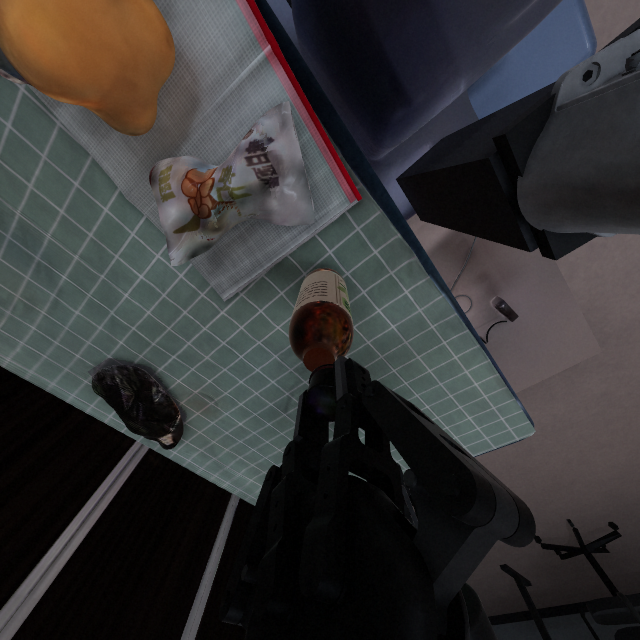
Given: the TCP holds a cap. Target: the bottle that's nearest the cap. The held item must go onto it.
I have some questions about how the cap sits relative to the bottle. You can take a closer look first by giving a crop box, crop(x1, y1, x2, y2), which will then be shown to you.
crop(270, 320, 380, 430)
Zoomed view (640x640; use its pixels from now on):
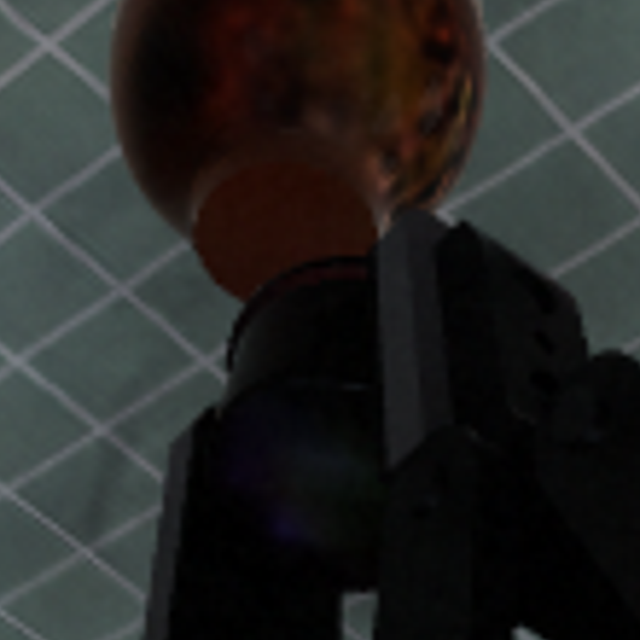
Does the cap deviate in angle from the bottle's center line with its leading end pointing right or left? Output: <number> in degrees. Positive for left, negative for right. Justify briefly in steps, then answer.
Leading end at [363, 371]
20 mm back along its center line: [338, 486]
If it were straight, that would be at [364, 502]
The difference has a component of 26.4 px left
At about 9.19 px/mm, that's 26.4 / 9.19 = 2.9 mm
Its rear end leans asin(2.9 / 20) = 8° that way, so its leading end points right
Answer: -8
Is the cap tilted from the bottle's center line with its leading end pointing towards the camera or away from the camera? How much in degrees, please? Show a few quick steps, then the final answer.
If it were straight, the cap would be seen about 43° from end-on
It's seen about 38° from end-on
Its rear end leans 43 - 38 = 5° towards the camera, so its leading end points away from the camera
Answer: 5° away
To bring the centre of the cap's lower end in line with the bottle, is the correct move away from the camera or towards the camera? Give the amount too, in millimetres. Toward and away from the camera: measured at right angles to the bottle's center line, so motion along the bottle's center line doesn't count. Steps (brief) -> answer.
Leading end at [363, 371], bottle at [286, 239]
Gap along the axis ≈ 28.7 mm
Pushed straight on, it lands at [361, 226]
Its miss has a component of 15.4 px towards the camera
Scale that way ≈ 5.66 px/mm
Offset = 15.4 / 5.66 = 2.7 mm
Answer: 2.7 mm away
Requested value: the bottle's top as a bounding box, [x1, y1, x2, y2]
[193, 162, 378, 311]
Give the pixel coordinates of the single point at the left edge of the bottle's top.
[192, 236]
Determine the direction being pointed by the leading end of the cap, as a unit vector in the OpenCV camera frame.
[0.18, -0.38, 0.91]
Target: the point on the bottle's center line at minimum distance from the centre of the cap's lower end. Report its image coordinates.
[276, 385]
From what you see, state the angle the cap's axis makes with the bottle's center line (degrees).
10
